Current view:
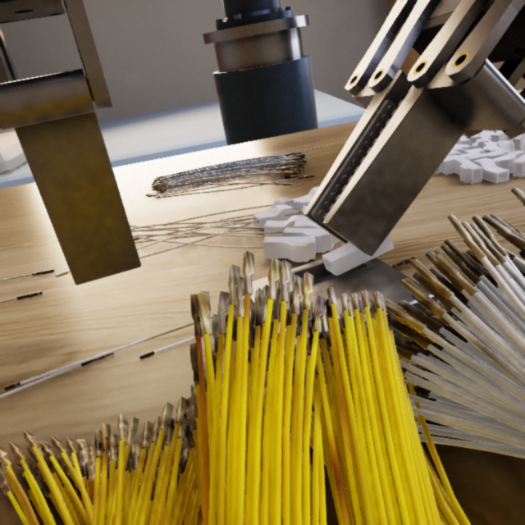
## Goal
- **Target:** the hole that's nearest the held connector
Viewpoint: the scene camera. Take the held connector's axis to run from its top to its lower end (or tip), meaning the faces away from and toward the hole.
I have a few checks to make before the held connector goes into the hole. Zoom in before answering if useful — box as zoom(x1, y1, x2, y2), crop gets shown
zoom(230, 130, 470, 370)
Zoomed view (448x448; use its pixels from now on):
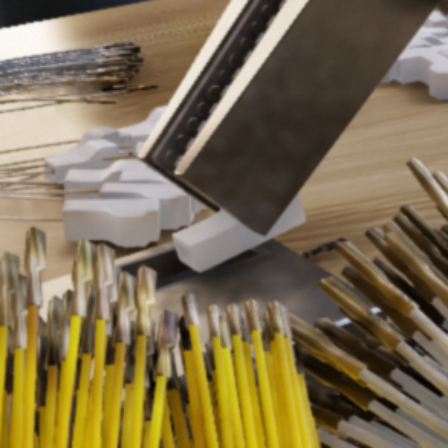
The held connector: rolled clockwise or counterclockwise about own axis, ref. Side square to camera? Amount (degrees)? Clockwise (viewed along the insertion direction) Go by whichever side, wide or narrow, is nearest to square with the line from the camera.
Counterclockwise, 22.7°
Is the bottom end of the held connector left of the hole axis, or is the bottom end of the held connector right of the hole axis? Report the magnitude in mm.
Right, 13.9 mm
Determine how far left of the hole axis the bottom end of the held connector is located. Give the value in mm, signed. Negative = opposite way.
-13.9
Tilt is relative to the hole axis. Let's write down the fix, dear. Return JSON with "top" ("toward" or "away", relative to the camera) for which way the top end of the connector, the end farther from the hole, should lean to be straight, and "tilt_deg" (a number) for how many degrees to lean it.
{"top": "toward", "tilt_deg": 1.8}
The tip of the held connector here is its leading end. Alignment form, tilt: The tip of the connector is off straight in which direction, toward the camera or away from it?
The tip is off straight by 1.8° toward the camera.
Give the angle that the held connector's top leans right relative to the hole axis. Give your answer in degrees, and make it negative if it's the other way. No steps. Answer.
-10.3
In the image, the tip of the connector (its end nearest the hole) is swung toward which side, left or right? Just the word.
right
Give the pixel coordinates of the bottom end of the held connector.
(242, 241)
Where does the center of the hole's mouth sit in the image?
(179, 263)
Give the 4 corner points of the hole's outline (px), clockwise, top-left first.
(102, 272), (225, 232), (259, 254), (129, 298)
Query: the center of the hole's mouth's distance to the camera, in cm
19.6 cm
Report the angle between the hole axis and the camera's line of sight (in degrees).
62.8°
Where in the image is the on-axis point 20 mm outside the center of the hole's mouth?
(169, 179)
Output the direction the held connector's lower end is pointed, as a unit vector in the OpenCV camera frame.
[0.33, 0.87, 0.36]
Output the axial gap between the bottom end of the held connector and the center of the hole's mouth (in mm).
2.6 mm
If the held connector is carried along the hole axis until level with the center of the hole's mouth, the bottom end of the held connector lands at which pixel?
(243, 252)
